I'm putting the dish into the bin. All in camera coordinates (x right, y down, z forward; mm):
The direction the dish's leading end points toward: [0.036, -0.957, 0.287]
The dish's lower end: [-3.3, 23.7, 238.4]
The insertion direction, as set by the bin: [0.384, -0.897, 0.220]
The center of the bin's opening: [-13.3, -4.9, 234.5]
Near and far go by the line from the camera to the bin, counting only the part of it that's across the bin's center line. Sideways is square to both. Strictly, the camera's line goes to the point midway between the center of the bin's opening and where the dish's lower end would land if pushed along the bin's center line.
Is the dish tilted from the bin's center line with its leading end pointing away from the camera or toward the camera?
away

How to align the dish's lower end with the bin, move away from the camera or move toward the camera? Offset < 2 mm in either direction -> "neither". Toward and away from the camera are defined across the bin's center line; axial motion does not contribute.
toward

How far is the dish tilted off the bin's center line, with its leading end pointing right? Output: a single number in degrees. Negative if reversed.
-20

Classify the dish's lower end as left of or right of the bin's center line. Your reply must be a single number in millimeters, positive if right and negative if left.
+20.6
